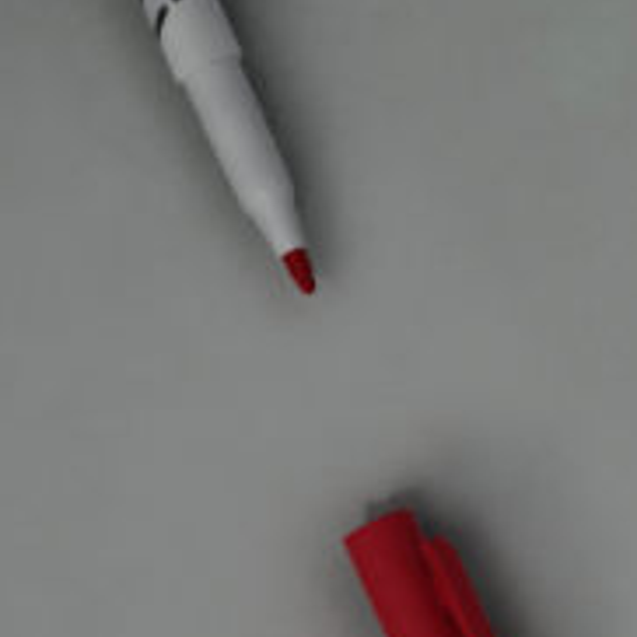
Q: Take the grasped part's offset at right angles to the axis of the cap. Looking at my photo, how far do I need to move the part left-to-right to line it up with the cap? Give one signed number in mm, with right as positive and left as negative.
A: -6 mm

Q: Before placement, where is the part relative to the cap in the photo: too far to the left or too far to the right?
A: It's too far to the right.
